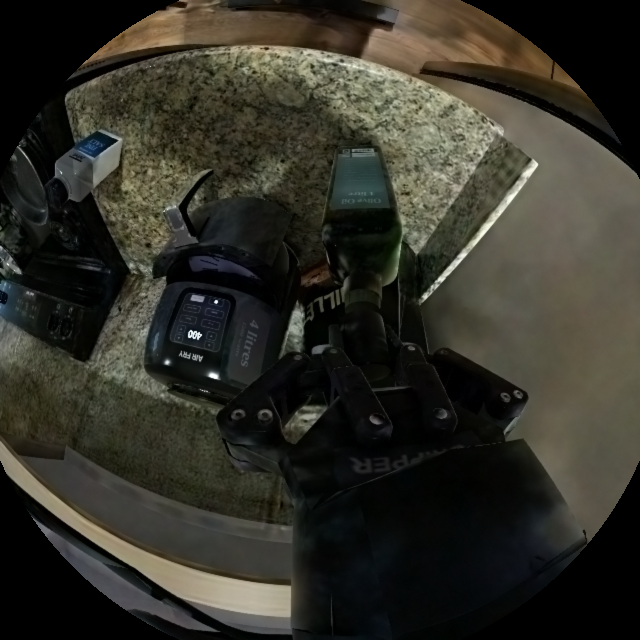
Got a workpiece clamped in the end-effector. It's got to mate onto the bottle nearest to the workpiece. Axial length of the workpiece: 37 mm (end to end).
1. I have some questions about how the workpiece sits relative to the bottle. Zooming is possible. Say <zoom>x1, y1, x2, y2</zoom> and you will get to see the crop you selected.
<zoom>290, 250, 450, 410</zoom>
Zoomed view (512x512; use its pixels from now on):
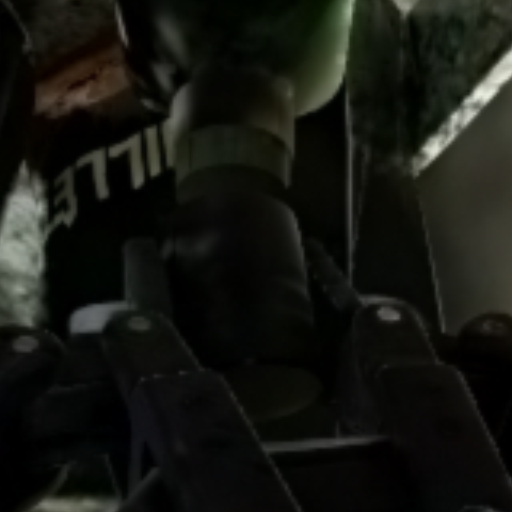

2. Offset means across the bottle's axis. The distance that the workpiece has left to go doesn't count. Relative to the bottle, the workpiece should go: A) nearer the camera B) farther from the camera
B

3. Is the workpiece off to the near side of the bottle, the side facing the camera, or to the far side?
near

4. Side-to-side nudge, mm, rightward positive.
1 mm

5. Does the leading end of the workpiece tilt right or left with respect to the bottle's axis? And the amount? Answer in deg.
8° left

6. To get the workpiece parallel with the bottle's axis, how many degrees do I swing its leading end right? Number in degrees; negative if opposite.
8

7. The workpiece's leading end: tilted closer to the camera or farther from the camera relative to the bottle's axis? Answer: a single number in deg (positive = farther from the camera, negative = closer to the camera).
5
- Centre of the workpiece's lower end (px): (225, 235)
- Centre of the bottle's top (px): (231, 196)
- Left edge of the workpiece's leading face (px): (154, 242)
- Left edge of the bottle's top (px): (174, 195)
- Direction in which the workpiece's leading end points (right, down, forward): [-0.02, -0.81, 0.59]
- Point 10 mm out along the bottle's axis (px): (231, 232)
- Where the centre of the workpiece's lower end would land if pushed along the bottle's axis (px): (227, 164)
